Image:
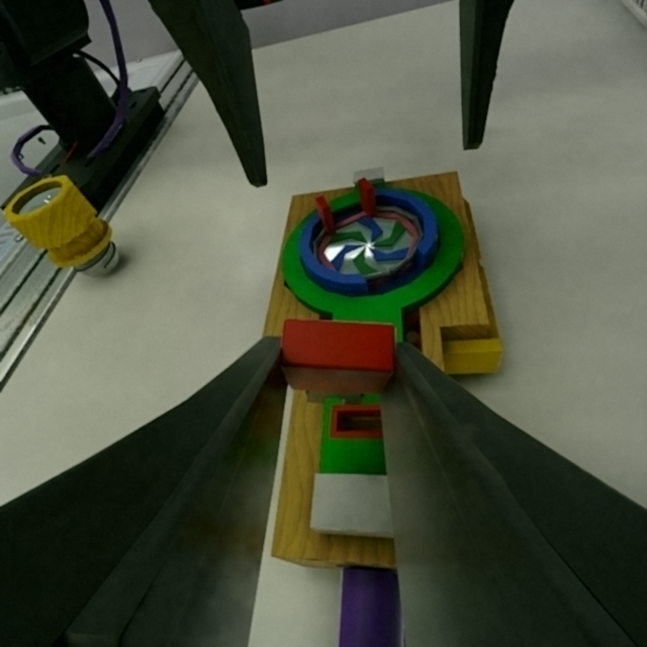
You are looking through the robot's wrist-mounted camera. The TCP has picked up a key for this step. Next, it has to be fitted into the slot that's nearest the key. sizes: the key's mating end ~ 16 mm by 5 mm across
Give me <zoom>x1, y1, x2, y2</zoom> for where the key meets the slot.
<zoom>190, 250, 440, 500</zoom>
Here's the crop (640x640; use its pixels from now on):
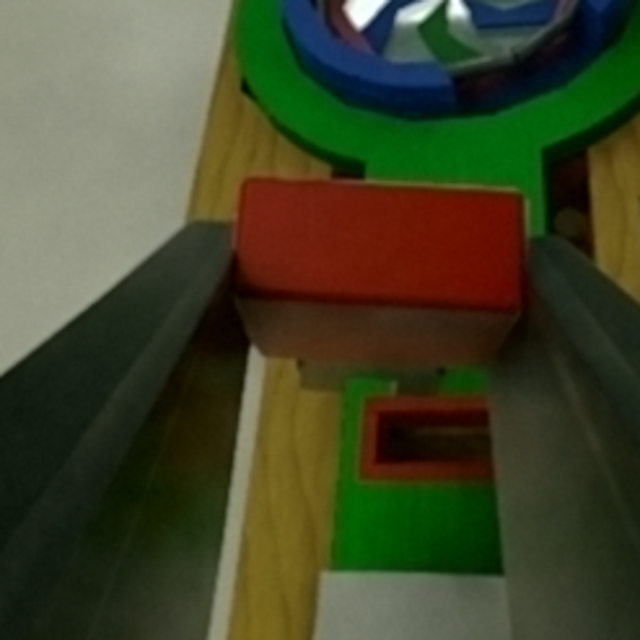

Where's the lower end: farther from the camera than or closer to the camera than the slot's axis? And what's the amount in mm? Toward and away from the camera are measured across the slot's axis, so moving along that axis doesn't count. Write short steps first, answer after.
Lower end at (368, 380), slot at (446, 437)
Gap along the axis ≈ 12.1 mm
Pushed straight in, it lands at (387, 419)
Its miss has a component of 39.5 px farther from the camera
Scale that way ≈ 7.15 px/mm
Offset = 39.5 / 7.15 = 5.5 mm
So: Farther, 5.5 mm

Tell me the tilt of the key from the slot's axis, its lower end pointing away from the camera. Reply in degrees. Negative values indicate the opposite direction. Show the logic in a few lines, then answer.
Lower end at (368, 380)
50 mm back along its center line: (379, 248)
If it were straight, that would be at (247, 123)
The difference has a component of 144.7 px closer to the camera
At about 9.66 px/mm, that's 144.7 / 9.66 = 15.0 mm
Its tail end leans asin(15.0 / 50) = 17° that way, so its lower end points farther from the camera
So: 17

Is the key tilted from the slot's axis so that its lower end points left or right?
Left

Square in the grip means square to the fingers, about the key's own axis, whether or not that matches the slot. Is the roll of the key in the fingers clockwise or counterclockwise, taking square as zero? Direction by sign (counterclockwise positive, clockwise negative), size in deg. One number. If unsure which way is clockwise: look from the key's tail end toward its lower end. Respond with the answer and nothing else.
0

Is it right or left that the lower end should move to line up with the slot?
Right
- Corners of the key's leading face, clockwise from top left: (311, 363), (427, 369), (426, 397), (309, 390)
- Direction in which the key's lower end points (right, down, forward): [0.01, 0.38, 0.92]
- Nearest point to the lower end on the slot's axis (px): (431, 398)
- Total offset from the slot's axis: 8.3 mm
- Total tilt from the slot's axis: 19°
